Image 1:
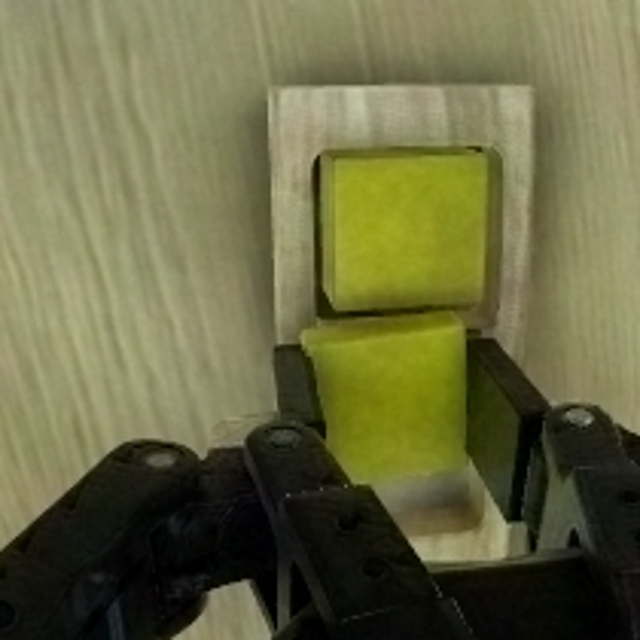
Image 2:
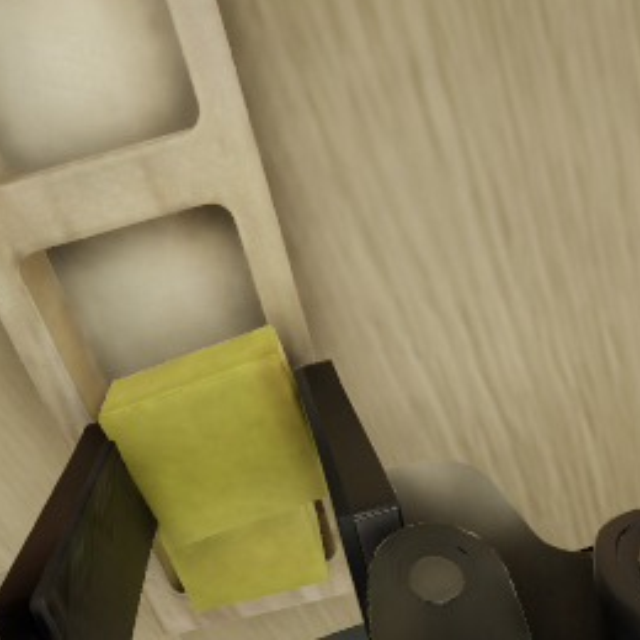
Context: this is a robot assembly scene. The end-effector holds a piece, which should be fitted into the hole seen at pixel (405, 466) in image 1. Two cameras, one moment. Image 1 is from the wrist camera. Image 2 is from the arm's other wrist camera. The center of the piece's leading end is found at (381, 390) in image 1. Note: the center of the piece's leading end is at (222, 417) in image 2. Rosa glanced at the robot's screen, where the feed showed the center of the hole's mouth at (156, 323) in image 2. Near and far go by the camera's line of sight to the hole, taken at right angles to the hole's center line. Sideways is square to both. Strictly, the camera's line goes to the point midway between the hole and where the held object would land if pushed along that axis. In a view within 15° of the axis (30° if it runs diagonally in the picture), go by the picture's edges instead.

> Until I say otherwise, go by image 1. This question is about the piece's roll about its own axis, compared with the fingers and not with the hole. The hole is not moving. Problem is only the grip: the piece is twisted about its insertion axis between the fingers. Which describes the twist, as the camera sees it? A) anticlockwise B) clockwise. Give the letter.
A

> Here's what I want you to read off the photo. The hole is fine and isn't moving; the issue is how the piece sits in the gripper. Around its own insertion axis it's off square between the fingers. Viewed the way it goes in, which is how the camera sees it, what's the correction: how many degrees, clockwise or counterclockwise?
5 degrees clockwise

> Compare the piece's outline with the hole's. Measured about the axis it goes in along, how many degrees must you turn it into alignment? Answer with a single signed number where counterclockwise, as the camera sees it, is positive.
-5 degrees

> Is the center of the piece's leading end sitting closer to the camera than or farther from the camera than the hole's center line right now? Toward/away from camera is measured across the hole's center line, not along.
closer
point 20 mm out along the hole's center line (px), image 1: (427, 511)
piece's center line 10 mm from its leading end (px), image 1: (391, 409)
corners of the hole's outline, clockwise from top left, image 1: (316, 392), (495, 379), (482, 530), (316, 546)
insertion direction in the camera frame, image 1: [-0.05, -0.21, 0.98]
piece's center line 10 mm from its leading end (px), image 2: (222, 456)
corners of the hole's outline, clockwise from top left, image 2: (10, 257), (229, 197), (284, 381), (94, 431)
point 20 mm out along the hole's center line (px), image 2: (133, 389)
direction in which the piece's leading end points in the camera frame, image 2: [-0.07, -0.32, 0.94]
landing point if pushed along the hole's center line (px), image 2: (223, 403)
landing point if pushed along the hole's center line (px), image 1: (377, 382)
